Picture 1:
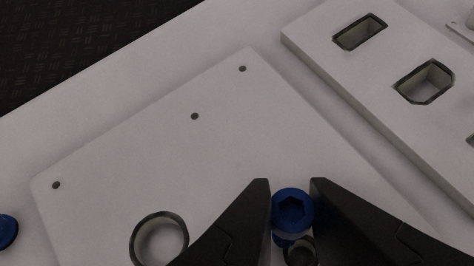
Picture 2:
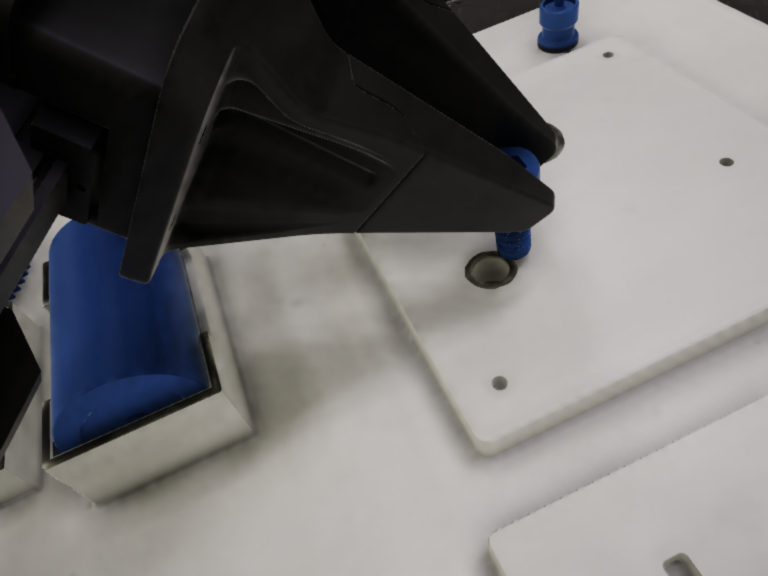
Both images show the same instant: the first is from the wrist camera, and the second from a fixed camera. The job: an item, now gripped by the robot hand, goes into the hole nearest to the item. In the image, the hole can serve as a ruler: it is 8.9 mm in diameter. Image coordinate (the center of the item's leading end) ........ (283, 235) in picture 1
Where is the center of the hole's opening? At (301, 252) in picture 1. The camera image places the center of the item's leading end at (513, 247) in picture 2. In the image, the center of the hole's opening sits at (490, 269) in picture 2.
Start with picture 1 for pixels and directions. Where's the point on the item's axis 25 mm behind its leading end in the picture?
(290, 212)
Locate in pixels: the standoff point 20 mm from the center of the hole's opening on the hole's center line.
(301, 236)
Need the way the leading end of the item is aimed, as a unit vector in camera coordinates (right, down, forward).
[0.03, 0.49, 0.87]
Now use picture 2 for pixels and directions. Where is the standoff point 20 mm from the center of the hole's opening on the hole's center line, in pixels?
(486, 209)
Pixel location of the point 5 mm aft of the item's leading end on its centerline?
(512, 234)
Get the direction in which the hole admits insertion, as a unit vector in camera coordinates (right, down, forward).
[0.19, 0.63, 0.75]
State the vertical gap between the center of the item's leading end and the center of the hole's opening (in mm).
2 mm
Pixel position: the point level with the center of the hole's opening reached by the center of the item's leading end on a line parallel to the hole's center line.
(514, 253)
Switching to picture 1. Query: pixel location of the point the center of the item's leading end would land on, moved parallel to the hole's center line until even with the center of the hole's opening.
(284, 237)
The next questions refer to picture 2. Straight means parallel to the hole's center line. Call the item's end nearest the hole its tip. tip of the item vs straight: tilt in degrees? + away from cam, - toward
+6°
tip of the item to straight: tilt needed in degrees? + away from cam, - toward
-6°
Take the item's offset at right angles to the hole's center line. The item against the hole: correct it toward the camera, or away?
toward the camera
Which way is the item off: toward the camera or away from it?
Away from the camera, 5 mm.
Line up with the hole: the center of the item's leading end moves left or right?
left
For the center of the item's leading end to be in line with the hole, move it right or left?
left
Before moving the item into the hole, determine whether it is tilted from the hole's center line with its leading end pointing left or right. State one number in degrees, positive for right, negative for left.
2
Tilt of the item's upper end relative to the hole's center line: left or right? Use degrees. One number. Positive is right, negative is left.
-2
